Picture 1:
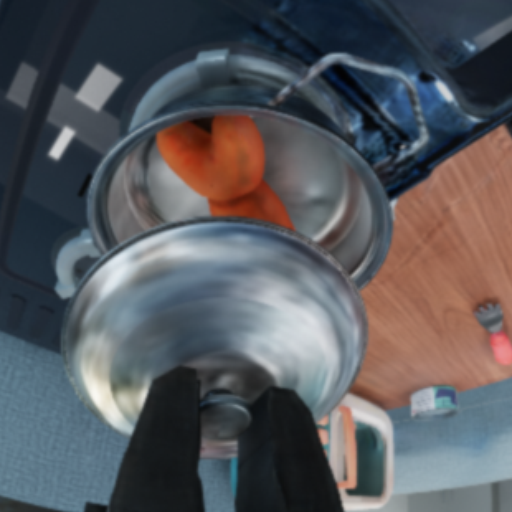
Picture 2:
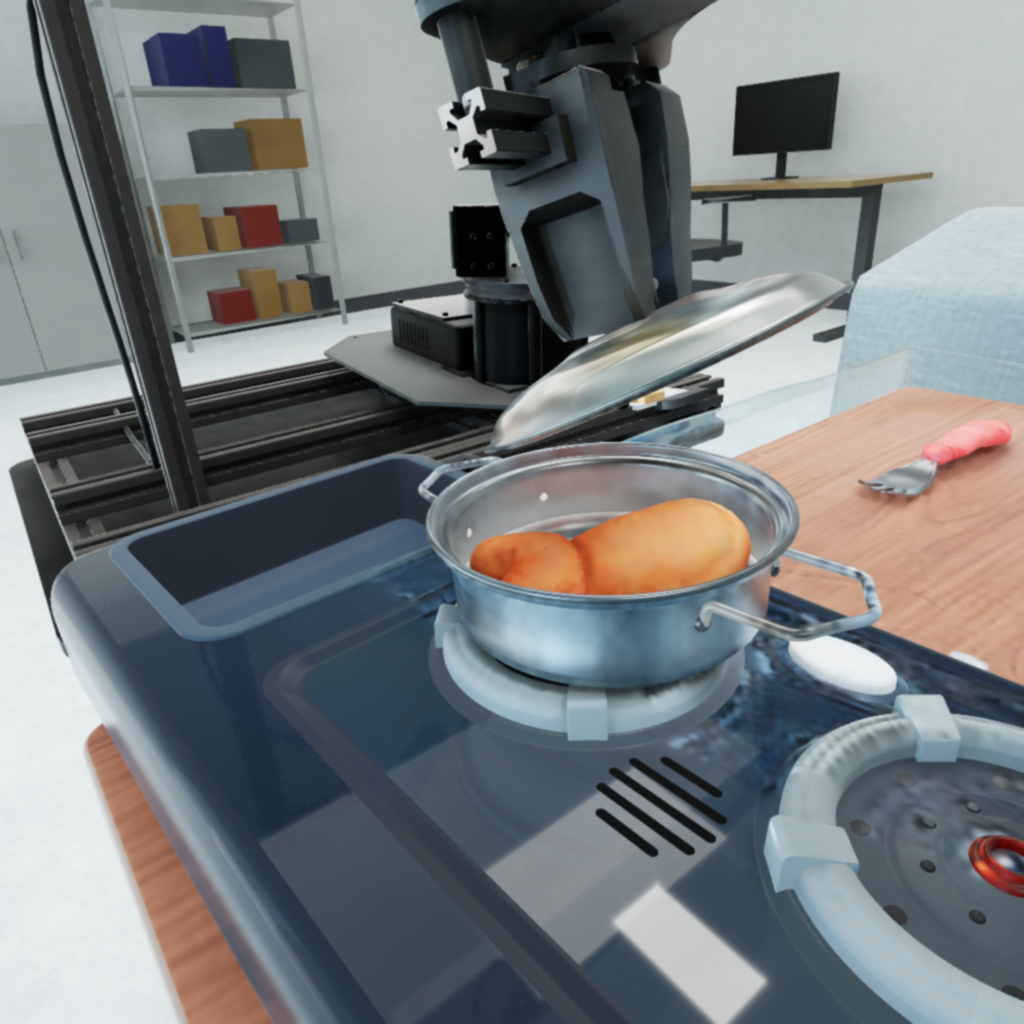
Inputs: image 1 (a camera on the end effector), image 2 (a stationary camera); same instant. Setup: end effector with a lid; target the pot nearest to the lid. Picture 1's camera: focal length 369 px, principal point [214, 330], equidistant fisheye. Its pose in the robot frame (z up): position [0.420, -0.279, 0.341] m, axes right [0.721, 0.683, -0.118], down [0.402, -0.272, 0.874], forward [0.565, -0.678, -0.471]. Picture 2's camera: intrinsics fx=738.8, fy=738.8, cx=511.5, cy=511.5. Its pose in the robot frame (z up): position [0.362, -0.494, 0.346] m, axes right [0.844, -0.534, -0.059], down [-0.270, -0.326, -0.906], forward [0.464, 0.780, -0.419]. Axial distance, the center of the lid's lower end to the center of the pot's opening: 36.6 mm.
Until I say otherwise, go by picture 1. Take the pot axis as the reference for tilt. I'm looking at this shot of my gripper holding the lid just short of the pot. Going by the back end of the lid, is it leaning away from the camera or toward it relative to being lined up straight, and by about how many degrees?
Toward the camera, 25°
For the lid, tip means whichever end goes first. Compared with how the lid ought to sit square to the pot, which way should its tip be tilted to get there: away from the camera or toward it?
Toward it
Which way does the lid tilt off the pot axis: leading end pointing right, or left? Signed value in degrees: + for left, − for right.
+8
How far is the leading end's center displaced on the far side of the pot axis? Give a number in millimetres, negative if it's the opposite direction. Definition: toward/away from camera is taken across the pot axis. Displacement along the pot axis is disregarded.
+13.7
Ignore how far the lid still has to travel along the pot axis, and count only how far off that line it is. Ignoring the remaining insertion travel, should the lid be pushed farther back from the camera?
No.
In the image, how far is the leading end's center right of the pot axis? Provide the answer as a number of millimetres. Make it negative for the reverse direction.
-1.4
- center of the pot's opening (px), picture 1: [236, 244]
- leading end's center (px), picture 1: [217, 363]
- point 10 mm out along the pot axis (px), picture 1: [233, 268]
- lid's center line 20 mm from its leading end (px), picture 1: [221, 413]
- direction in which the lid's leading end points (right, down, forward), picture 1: [-0.05, -0.60, 0.80]
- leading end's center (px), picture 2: [658, 377]
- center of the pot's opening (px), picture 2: [606, 504]
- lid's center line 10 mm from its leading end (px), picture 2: [643, 340]
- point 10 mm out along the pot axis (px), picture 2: [605, 471]
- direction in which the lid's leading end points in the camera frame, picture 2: [0.42, 0.90, 0.14]
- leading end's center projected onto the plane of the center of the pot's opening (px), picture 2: [655, 510]
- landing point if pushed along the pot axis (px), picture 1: [229, 269]
